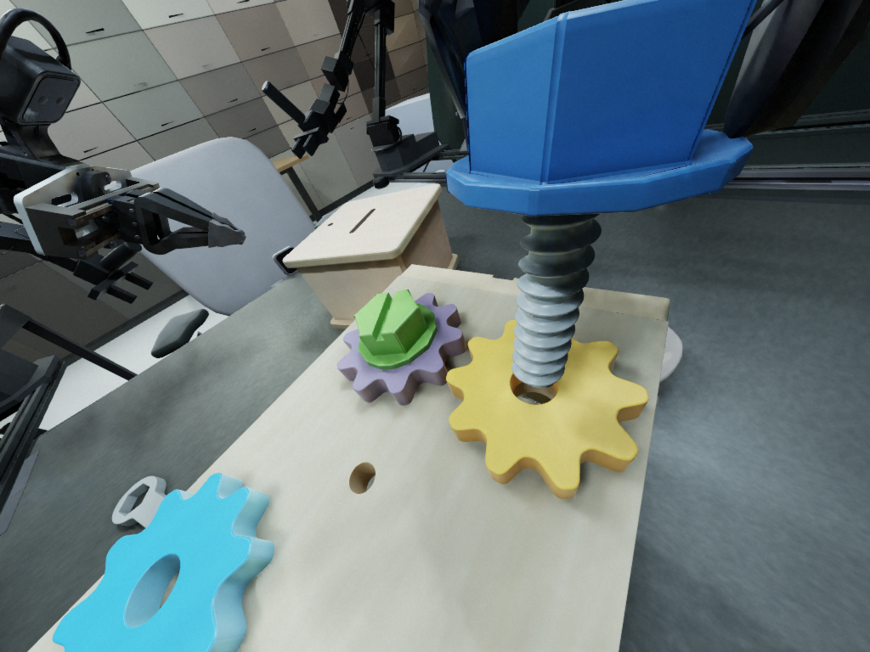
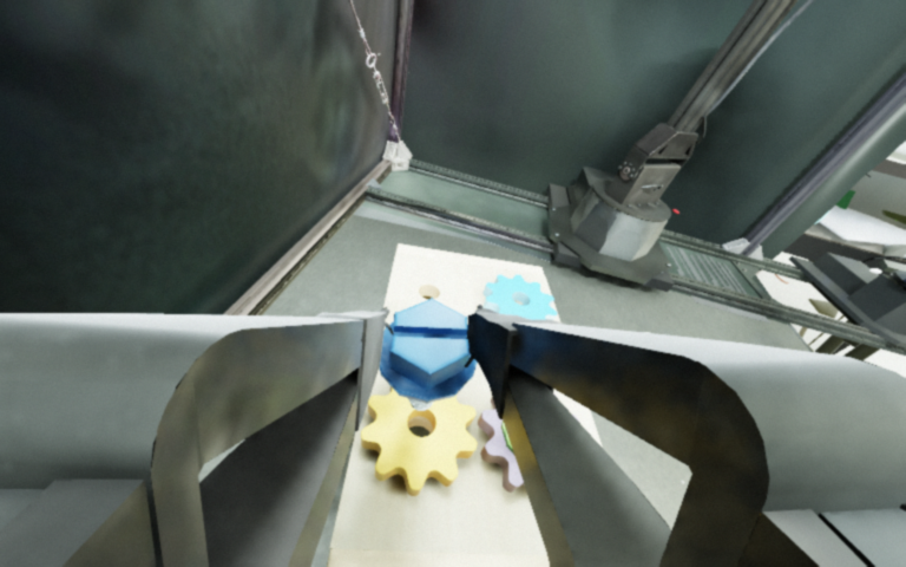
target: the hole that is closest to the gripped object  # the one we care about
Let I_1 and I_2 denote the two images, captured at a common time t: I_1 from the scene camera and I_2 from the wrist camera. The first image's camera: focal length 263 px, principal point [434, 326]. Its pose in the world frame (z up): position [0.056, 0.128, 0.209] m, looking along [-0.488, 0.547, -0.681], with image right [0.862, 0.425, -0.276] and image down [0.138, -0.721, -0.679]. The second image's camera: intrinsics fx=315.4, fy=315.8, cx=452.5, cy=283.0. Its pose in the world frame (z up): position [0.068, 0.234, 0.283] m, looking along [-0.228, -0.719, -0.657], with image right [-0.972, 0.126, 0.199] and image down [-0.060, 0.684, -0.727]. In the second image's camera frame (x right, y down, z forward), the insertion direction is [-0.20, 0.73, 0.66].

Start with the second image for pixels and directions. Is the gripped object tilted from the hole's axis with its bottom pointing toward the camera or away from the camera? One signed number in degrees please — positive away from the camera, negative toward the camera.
9
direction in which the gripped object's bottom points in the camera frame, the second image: [-0.13, 0.63, 0.77]
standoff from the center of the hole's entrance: 13 mm
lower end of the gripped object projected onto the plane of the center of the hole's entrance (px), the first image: [535, 397]
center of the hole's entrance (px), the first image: [533, 383]
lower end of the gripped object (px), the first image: [534, 371]

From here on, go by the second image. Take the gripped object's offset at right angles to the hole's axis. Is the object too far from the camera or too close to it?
Too far from the camera, by 4 mm.

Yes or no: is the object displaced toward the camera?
No
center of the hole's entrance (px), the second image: [421, 421]
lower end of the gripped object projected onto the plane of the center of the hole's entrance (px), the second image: [418, 412]
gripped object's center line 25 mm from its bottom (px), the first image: [548, 285]
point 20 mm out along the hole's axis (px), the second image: [428, 401]
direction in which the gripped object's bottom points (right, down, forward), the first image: [0.14, 0.76, 0.64]
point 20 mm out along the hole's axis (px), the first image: [531, 339]
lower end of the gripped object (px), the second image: [421, 399]

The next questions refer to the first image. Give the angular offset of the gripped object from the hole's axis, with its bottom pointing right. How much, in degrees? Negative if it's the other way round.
-6

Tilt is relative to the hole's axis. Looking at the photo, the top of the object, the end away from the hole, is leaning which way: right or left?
right
